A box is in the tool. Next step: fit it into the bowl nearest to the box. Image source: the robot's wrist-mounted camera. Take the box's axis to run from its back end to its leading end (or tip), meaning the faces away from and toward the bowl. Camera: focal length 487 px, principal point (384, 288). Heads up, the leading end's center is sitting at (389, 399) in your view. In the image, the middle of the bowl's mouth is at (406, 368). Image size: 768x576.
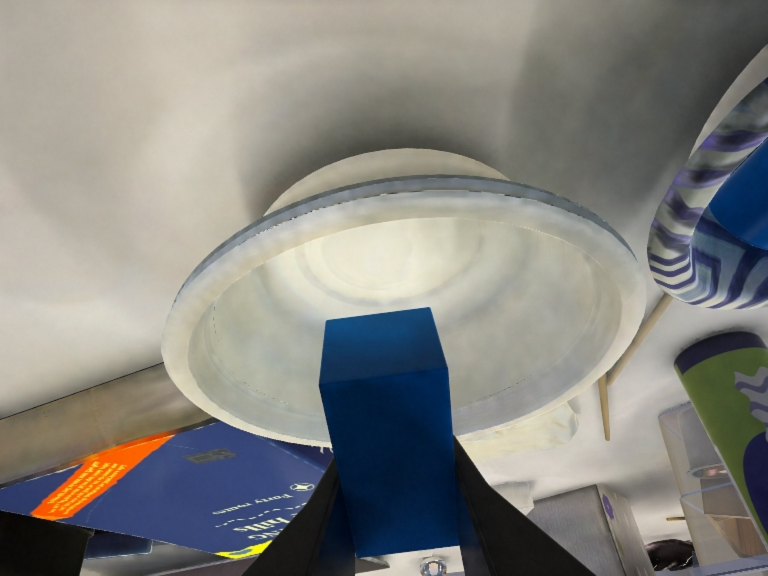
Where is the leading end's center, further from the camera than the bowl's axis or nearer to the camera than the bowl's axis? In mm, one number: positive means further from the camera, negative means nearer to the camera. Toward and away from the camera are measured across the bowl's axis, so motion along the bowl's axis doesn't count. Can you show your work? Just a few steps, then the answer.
Leading end at (389, 399), bowl at (406, 368)
Gap along the axis ≈ 15.8 mm
Pushed straight in, it lands at (385, 353)
Its miss has a component of 17.4 px nearer to the camera
Scale that way ≈ 1.48 px/mm
Offset = 17.4 / 1.48 = 11.8 mm
Answer: -11.8
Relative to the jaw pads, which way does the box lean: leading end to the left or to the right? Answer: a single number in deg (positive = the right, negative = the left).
-2
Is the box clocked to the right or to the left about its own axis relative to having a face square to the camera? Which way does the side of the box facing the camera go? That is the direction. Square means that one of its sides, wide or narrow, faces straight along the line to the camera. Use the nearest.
Left
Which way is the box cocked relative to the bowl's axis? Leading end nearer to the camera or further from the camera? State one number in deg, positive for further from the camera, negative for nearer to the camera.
26
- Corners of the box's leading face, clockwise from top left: (325, 319), (430, 305), (444, 465), (356, 476)
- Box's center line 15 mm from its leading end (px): (393, 434)
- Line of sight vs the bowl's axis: 62 degrees
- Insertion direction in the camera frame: [-0.09, -0.79, 0.61]
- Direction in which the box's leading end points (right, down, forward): [-0.05, -0.44, 0.90]
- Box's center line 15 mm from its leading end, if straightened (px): (395, 448)
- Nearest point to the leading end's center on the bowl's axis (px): (412, 412)
